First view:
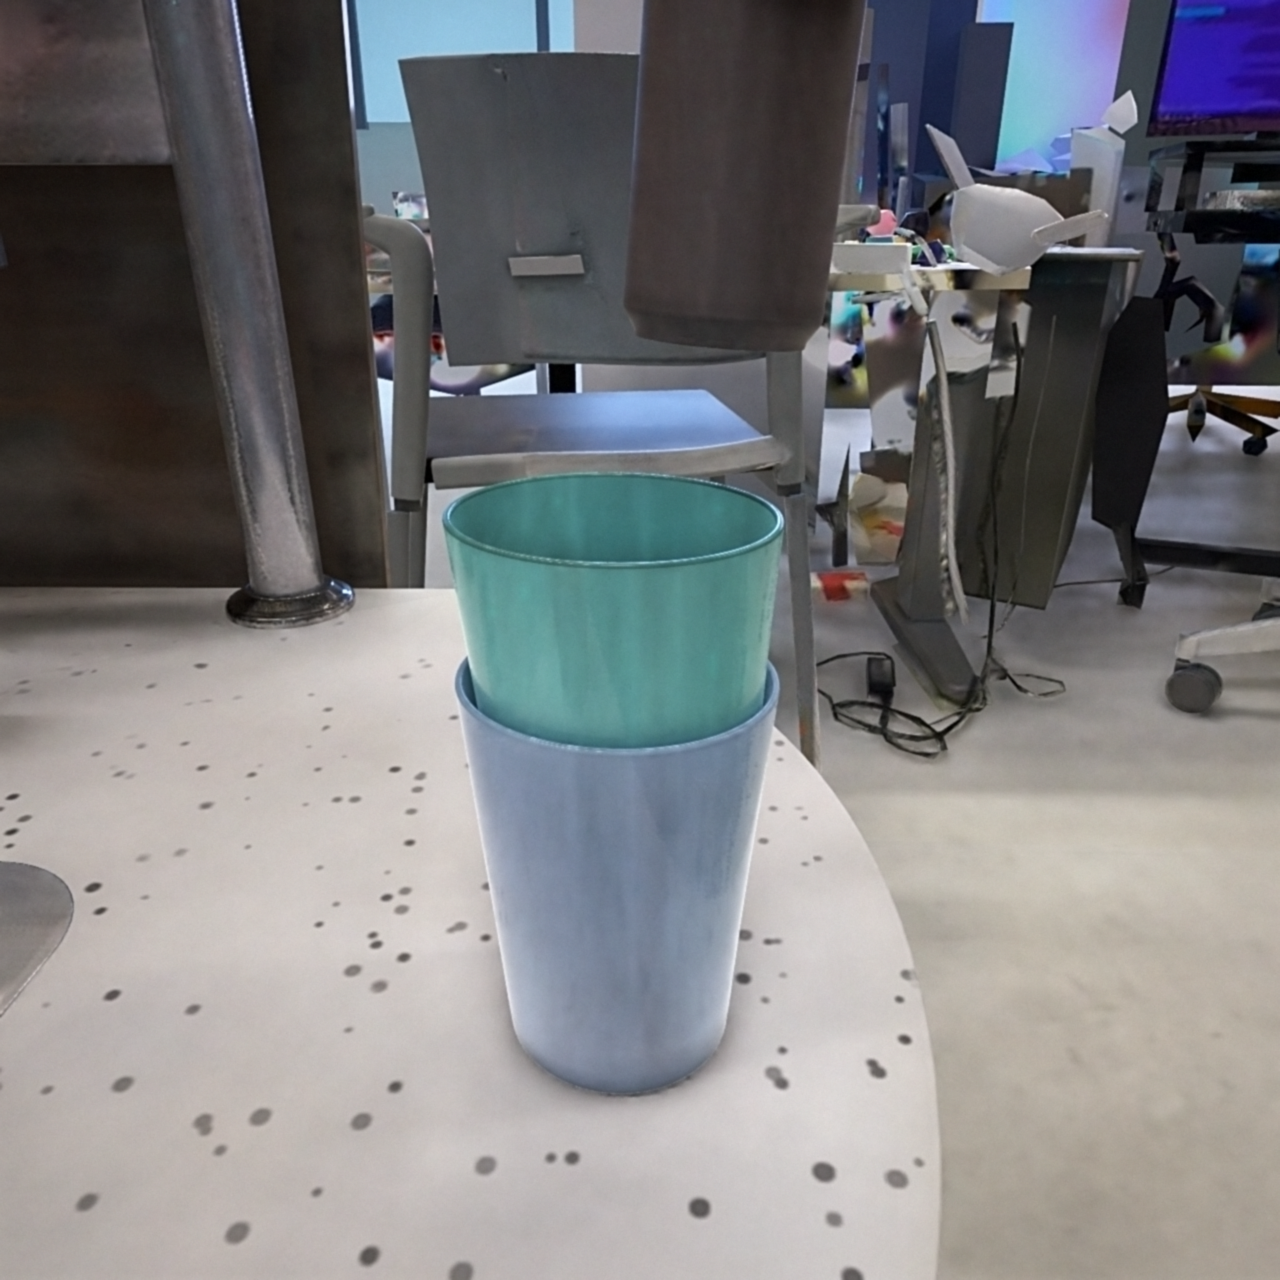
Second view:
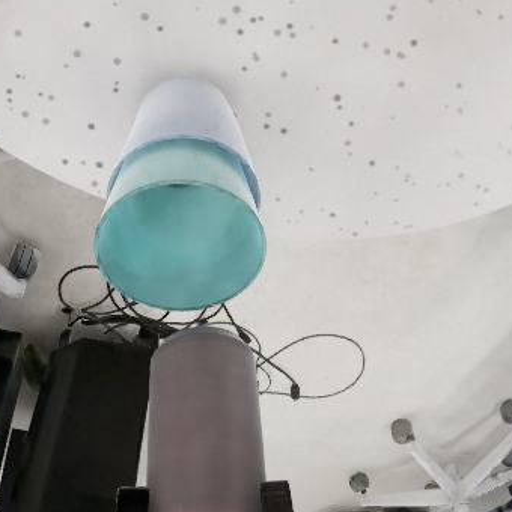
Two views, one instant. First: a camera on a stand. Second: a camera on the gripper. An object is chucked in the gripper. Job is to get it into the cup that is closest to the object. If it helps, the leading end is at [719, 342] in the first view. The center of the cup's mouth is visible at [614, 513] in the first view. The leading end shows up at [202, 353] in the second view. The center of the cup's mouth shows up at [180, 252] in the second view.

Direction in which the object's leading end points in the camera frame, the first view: [-0.08, 0.93, 0.36]
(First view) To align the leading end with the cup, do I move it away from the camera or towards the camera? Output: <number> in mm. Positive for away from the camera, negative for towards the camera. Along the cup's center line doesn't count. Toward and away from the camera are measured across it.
-10.0
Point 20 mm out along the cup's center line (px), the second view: [179, 304]
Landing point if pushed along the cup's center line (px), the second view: [201, 295]
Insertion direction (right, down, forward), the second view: [0.03, -0.73, 0.68]
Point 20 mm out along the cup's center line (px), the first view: [613, 367]
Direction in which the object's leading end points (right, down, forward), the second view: [0.01, -0.79, 0.62]
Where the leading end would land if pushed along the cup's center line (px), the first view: [714, 496]
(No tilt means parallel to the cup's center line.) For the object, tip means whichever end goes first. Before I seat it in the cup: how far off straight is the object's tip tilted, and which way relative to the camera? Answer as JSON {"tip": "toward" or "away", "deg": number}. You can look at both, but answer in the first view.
{"tip": "toward", "deg": 2.0}
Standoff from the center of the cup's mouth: 22.2 mm
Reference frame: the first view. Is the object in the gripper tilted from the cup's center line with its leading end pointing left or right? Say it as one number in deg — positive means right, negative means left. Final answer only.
-4.3
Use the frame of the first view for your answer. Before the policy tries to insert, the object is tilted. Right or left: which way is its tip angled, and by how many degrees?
Left, 4.3 degrees
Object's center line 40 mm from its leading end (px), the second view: [206, 495]
